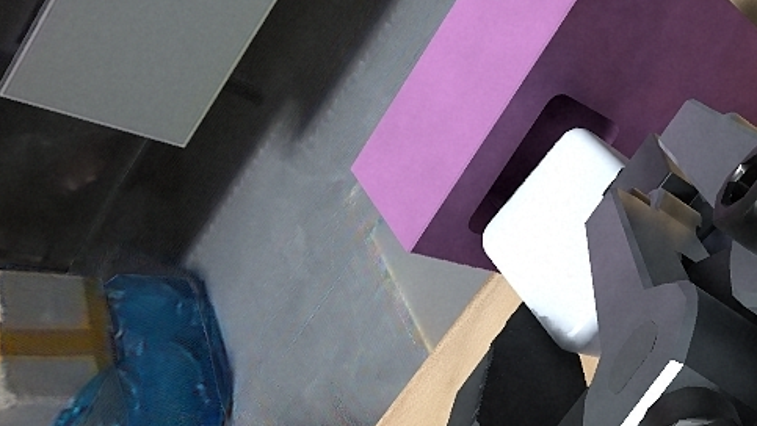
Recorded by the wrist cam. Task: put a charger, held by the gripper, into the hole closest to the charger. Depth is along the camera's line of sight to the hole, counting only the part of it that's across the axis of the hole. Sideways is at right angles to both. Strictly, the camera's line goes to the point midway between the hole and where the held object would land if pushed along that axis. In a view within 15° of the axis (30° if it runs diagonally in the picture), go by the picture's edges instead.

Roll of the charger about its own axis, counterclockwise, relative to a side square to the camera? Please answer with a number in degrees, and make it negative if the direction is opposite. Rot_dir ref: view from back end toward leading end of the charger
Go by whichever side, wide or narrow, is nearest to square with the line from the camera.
12
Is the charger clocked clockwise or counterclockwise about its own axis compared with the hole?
Clockwise
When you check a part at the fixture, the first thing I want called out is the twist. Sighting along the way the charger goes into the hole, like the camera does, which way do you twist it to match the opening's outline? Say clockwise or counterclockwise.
counterclockwise
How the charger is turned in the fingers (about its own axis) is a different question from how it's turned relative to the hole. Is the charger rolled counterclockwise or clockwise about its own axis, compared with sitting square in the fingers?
Clockwise
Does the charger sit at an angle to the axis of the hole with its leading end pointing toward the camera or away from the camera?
Toward
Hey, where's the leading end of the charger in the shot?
(548, 192)
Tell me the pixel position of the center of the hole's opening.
(546, 176)
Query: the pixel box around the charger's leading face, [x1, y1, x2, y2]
[475, 121, 615, 254]
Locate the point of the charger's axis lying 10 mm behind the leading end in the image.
(572, 218)
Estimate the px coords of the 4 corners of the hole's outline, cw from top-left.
(556, 89), (623, 126), (537, 250), (462, 229)
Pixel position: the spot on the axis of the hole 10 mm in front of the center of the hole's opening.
(569, 199)
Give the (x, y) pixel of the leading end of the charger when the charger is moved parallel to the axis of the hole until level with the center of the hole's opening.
(540, 184)
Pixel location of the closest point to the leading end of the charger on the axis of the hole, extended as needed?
(554, 184)
